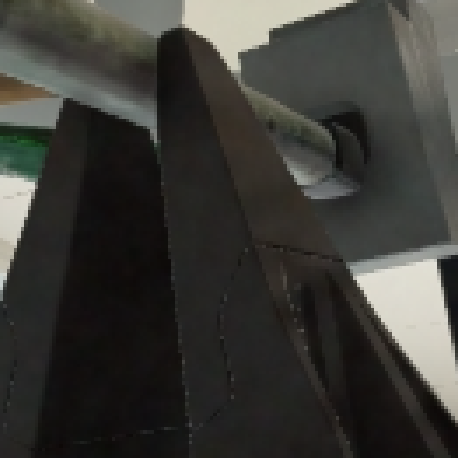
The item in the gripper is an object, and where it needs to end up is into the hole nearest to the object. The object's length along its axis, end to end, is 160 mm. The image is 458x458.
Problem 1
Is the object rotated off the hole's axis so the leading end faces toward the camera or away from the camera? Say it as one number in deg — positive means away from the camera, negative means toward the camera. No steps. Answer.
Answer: -0.6
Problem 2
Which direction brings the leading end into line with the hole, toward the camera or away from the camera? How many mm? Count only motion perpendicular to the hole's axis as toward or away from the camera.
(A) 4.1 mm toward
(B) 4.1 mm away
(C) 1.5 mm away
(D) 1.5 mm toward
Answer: B
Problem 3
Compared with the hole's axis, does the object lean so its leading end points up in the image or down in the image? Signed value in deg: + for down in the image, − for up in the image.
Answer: 1.0
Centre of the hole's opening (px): (329, 140)
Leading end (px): (333, 166)
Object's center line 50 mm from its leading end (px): (219, 114)
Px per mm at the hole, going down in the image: 4.5
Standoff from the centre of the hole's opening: 2.4 mm
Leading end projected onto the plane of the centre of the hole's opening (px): (337, 167)
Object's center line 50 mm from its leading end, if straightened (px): (220, 120)
